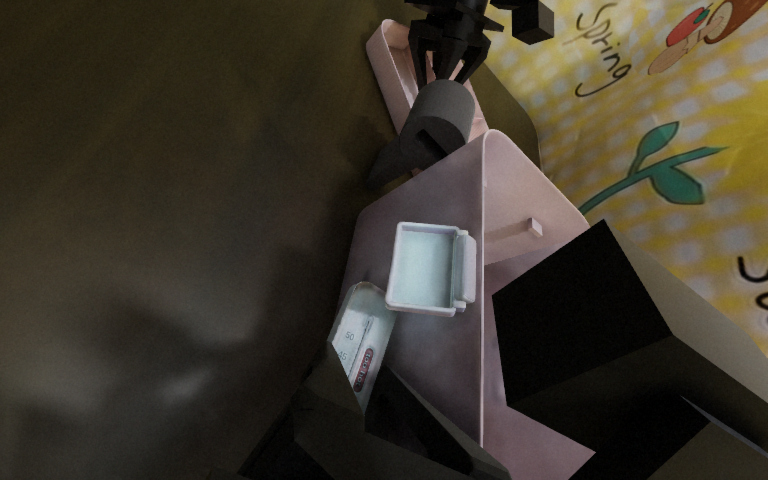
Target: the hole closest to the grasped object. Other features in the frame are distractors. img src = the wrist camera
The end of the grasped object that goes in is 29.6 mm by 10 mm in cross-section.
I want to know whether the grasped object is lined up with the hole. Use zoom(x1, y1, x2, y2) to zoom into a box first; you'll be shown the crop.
zoom(140, 0, 540, 400)
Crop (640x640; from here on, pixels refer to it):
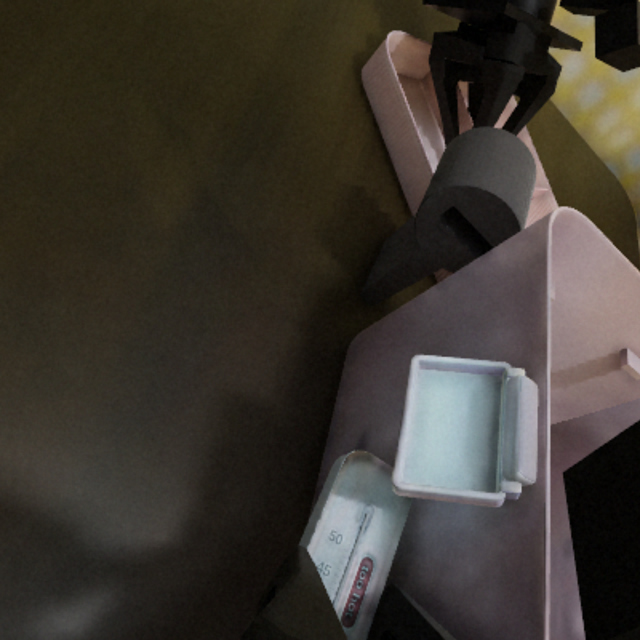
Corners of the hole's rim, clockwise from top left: (436, 217), (453, 205), (496, 250), (478, 261)
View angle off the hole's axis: 37 degrees
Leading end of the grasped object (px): (379, 464)
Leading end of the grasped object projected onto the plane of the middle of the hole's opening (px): (457, 240)
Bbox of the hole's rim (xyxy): [436, 205, 496, 261]
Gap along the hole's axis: 129 mm

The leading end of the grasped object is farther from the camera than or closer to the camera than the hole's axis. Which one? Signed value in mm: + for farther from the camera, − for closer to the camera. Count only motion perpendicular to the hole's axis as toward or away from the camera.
+5

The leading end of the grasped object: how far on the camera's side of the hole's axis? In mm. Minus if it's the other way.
-5

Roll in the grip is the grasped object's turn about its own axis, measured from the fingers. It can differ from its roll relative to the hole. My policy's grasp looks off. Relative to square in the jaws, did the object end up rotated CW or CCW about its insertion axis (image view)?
CW

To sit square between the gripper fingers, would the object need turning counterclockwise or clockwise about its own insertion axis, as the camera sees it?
Counterclockwise

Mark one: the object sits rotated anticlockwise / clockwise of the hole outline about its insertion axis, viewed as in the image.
anticlockwise

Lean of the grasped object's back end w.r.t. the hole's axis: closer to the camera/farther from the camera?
Farther

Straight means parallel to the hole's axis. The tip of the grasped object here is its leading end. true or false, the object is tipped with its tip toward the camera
true
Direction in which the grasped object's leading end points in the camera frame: [0.31, -0.78, 0.54]
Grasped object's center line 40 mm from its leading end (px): (337, 576)
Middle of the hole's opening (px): (466, 234)
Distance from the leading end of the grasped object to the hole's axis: 6 mm
